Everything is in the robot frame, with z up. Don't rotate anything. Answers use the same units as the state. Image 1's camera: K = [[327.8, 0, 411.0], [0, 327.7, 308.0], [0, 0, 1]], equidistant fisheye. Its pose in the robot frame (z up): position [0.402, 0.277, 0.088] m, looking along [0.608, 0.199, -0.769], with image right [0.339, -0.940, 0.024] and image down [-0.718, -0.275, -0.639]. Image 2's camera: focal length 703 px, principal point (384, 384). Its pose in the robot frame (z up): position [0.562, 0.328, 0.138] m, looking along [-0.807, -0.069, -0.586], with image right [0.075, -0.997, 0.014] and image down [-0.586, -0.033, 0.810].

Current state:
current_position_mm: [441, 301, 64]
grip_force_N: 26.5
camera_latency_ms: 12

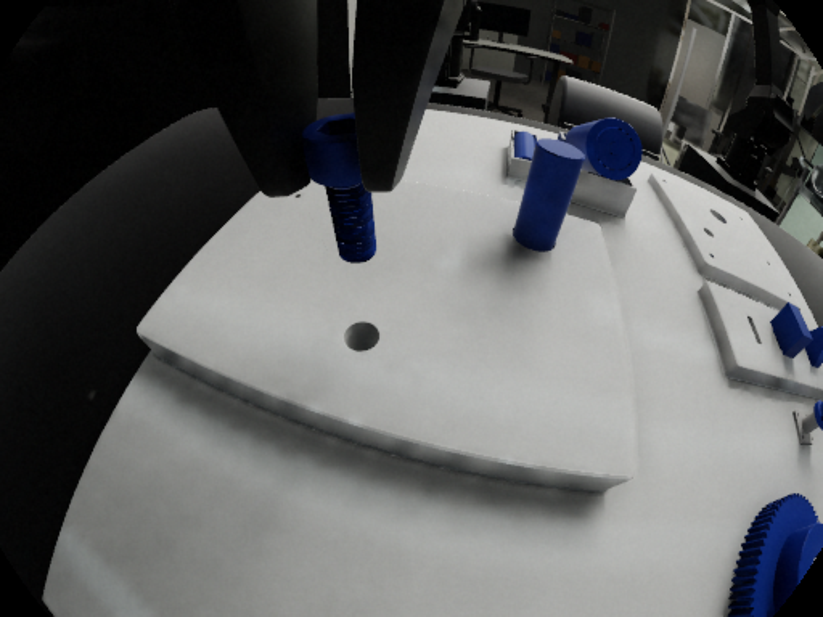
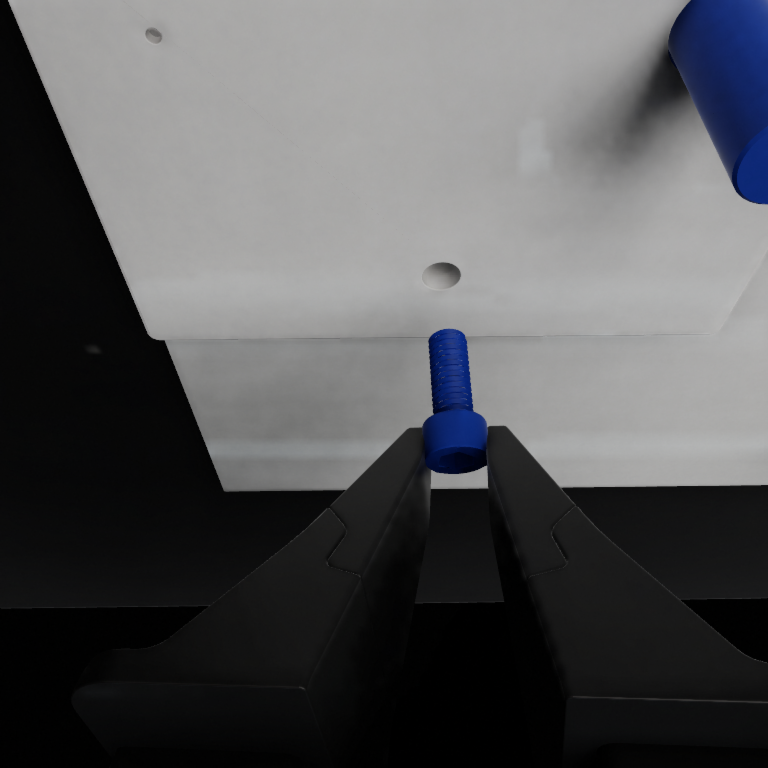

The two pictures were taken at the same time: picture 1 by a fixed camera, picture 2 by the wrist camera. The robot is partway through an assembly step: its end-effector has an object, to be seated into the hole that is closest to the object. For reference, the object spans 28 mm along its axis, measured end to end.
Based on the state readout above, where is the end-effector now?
[441, 301, 64]
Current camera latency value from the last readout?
12 ms
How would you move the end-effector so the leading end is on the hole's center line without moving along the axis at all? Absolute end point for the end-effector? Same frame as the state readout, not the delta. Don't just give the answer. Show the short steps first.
Now at [441, 301, 64]
Move by [-5, -1, 0]
x: 441 - 5 = 436
y: 301 - 1 = 300
z: 64 + 0 = 64
So: [436, 300, 64]
